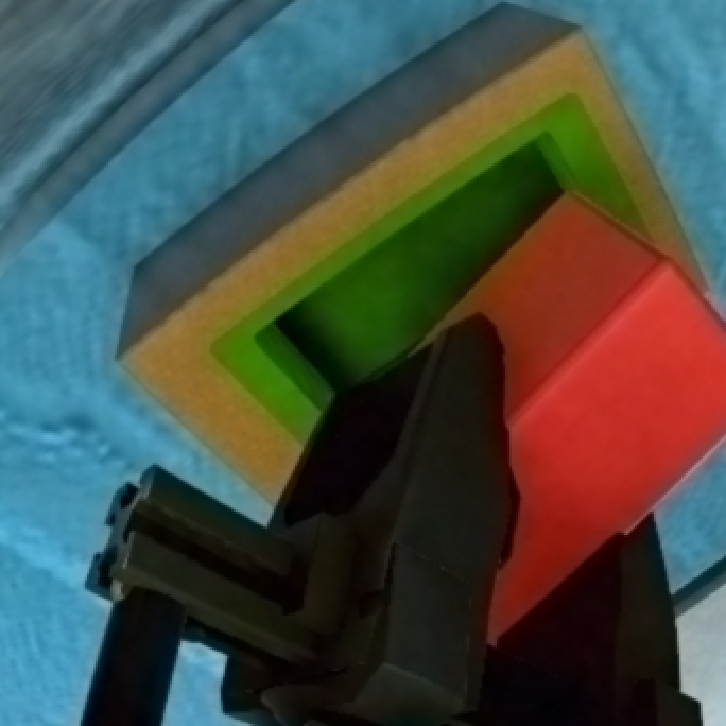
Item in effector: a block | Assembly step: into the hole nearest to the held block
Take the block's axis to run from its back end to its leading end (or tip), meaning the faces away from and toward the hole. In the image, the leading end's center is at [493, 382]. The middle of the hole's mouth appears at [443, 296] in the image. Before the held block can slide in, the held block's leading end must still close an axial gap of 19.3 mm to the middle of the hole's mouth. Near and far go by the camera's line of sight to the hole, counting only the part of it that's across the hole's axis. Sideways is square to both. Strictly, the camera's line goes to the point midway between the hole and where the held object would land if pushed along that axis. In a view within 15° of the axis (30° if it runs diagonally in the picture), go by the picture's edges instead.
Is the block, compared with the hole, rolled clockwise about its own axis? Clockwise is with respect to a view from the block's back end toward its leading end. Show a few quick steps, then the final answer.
Across its leading end, its midline runs from [368, 510] to [626, 246]
Matched to the hole, that would run from [343, 490] to [644, 273]
So it's rolled about 12° counterclockwise
Answer: No

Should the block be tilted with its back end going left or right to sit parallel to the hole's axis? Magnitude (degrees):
Left, 2°

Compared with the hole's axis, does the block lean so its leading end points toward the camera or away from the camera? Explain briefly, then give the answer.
If it were straight, the block would be seen about 37° from end-on
It's seen about 35° from end-on
Its back end leans 37 - 35 = 2° toward the camera, so its leading end points away from the camera
Answer: Away

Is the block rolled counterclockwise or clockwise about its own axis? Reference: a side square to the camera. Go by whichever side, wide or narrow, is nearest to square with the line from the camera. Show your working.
Across its leading end, its midline runs from [368, 510] to [626, 246]
Square to the camera, that would run from [338, 486] to [647, 279]
So it's rolled about 14° counterclockwise
Answer: Counterclockwise

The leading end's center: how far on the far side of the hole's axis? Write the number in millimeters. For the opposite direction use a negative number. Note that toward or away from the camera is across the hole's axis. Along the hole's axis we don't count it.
7.2
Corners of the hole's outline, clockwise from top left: [250, 337], [548, 128], [621, 261], [353, 445]
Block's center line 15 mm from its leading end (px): [526, 432]
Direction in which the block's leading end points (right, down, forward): [-0.32, -0.50, 0.81]
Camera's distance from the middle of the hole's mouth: 14.0 cm
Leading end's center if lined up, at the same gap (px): [474, 349]
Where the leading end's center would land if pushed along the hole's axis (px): [460, 326]
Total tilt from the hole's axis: 3°
